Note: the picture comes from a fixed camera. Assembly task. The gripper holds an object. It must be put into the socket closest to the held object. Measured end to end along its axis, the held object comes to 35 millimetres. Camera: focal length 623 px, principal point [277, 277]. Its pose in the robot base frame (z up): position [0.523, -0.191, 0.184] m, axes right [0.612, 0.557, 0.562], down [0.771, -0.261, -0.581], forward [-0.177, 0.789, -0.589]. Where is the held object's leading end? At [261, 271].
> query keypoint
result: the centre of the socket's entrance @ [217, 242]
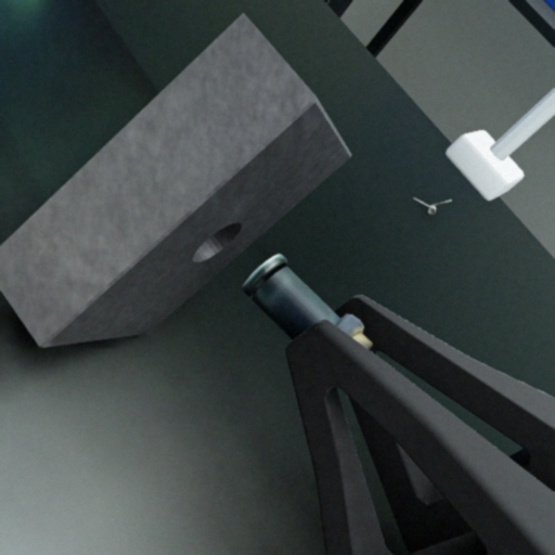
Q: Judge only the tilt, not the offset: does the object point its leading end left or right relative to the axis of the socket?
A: Left
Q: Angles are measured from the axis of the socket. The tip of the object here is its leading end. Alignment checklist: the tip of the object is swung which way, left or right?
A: left
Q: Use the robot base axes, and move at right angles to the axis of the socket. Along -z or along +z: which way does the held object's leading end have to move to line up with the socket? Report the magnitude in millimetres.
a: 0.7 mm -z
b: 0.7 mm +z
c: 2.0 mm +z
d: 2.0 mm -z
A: d
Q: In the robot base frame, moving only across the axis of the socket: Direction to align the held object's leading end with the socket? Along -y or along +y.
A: -y
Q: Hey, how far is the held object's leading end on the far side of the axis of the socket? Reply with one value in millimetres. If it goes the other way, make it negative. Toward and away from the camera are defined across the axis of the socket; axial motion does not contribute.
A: 2.3
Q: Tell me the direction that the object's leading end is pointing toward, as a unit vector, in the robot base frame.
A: [-1.00, -0.05, -0.07]
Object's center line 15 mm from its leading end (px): [299, 312]
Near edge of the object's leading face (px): [258, 267]
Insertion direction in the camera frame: [-0.61, -0.77, 0.18]
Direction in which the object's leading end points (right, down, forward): [-0.67, -0.72, 0.18]
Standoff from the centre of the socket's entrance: 13.1 mm
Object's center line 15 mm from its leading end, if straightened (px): [296, 315]
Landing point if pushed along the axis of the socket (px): [232, 234]
